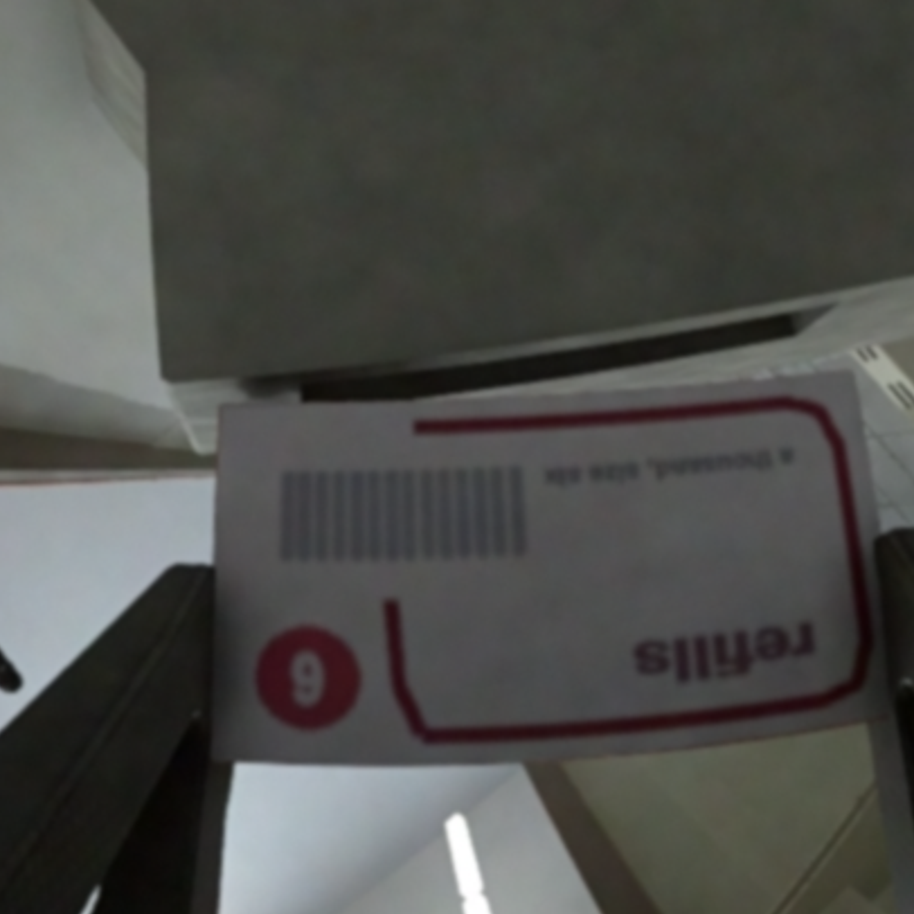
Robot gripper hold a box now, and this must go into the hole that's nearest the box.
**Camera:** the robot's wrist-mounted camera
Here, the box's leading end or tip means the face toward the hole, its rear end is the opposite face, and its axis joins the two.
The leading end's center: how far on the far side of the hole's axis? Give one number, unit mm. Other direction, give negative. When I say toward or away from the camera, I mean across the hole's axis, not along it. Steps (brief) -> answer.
Leading end at (539, 411), hole at (579, 362)
Gap along the axis ≈ 7.4 mm
Pushed straight in, it lands at (525, 346)
Its miss has a component of 27.3 px towards the camera
Scale that way ≈ 2.13 px/mm
Offset = 27.3 / 2.13 = 12.8 mm
Answer: -12.8
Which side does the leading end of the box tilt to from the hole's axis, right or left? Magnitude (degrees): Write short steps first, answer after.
Leading end at (539, 411)
30 mm back along its center line: (557, 695)
If it were straight, that would be at (600, 688)
The difference has a component of 42.2 px left
At about 10.16 px/mm, that's 42.2 / 10.16 = 4.2 mm
Its rear end leans asin(4.2 / 30) = 8° that way, so its leading end points right
Answer: 8° right
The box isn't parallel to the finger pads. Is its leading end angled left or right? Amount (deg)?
1° left
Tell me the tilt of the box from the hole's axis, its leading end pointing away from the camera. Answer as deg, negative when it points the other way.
5
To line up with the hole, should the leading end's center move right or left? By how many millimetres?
5.6 mm right
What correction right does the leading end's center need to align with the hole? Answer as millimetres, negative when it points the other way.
5.6
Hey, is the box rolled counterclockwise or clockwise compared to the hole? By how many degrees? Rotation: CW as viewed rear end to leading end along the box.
10° counterclockwise
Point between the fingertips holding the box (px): (549, 598)
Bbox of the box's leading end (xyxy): [218, 367, 854, 434]
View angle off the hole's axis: 77°
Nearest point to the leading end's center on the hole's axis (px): (592, 421)
